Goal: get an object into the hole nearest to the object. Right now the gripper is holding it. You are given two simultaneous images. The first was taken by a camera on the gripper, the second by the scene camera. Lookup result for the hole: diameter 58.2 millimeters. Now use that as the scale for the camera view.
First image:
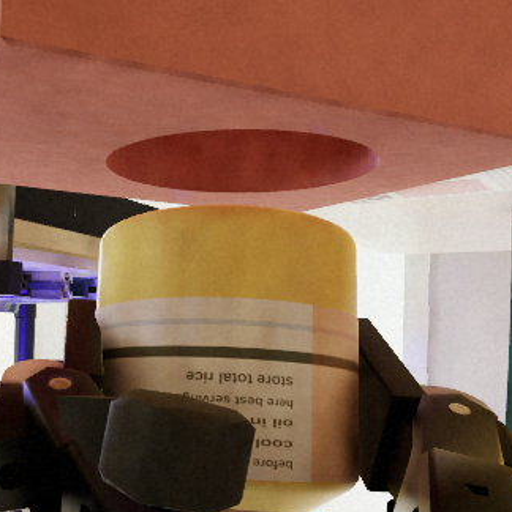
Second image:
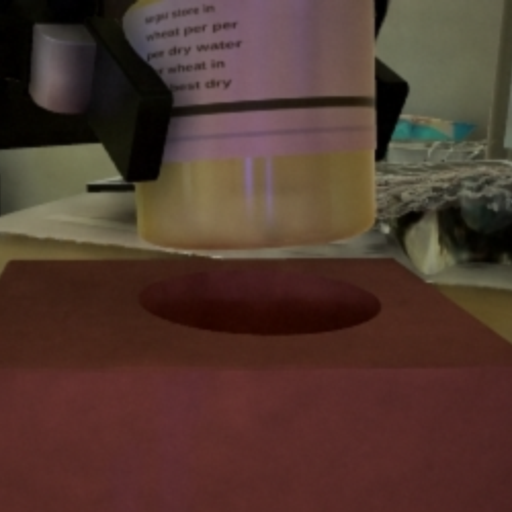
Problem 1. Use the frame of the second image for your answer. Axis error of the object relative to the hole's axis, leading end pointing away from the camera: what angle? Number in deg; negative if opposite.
-6
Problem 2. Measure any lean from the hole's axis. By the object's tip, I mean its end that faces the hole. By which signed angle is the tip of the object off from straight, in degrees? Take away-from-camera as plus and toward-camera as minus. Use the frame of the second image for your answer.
-6°
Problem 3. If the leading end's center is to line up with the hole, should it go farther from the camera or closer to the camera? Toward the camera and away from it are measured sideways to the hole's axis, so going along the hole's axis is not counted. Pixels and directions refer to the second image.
Farther
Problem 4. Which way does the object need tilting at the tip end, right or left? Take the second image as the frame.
Left
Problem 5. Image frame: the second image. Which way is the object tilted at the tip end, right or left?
Right
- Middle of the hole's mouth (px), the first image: (238, 166)
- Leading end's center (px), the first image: (224, 236)
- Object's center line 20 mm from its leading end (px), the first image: (221, 325)
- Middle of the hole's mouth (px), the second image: (258, 298)
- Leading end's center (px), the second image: (255, 238)
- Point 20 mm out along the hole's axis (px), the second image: (261, 216)
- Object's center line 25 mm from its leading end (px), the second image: (250, 129)
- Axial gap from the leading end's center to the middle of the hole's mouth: 15 mm
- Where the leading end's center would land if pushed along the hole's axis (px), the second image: (253, 300)
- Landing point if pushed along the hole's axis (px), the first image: (226, 167)
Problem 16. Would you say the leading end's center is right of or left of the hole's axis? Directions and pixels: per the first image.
Left
